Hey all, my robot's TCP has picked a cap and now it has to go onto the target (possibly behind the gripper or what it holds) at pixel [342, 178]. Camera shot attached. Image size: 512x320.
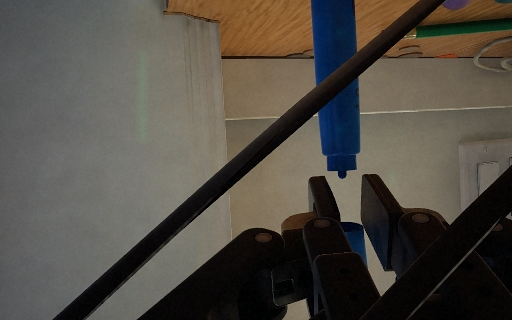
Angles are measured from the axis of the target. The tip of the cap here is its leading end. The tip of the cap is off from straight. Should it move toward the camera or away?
away
